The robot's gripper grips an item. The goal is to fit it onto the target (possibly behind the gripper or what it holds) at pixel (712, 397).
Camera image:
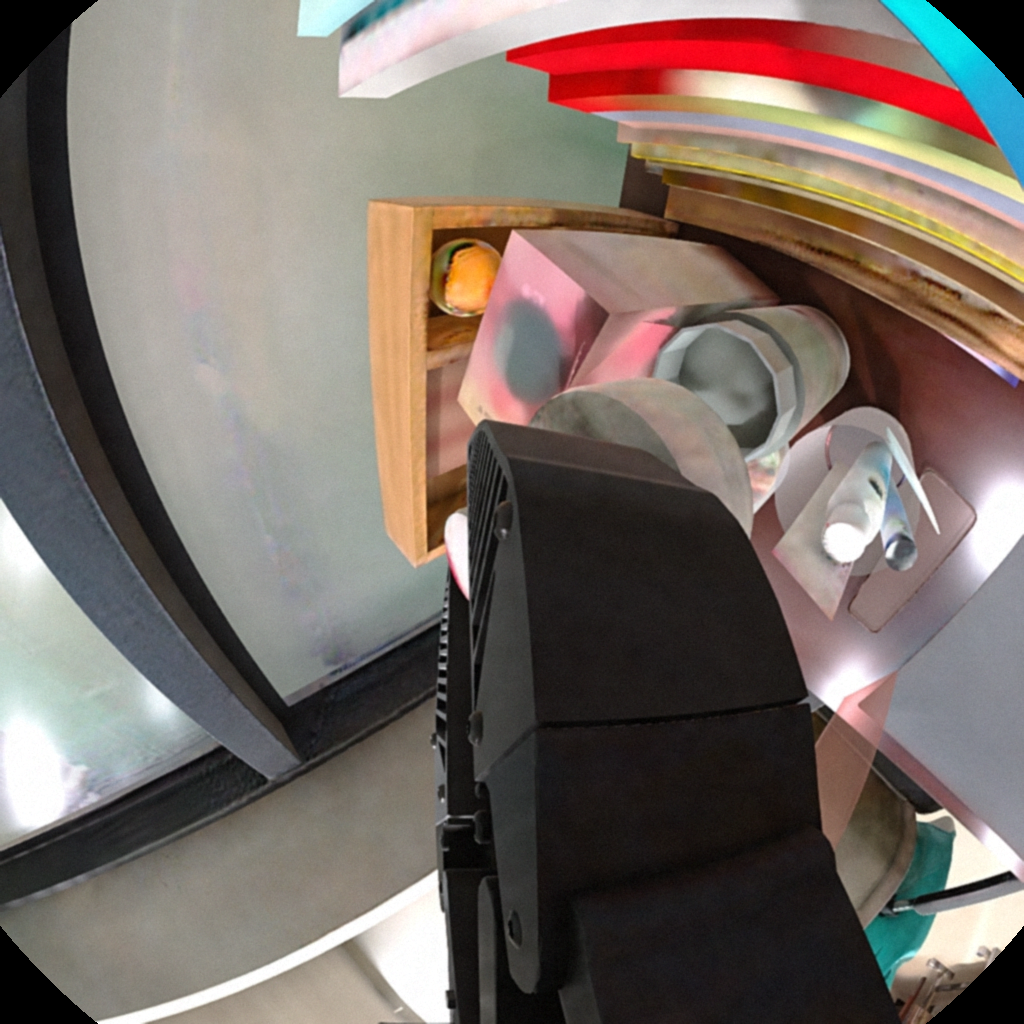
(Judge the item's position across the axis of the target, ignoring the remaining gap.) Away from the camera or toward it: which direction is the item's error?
Toward the camera.

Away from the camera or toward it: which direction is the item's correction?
Away from the camera.

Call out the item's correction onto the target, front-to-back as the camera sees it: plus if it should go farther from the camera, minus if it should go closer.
+2 mm

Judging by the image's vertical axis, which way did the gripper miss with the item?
Down

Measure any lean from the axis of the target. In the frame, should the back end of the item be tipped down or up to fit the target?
down

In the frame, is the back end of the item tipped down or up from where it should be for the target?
up
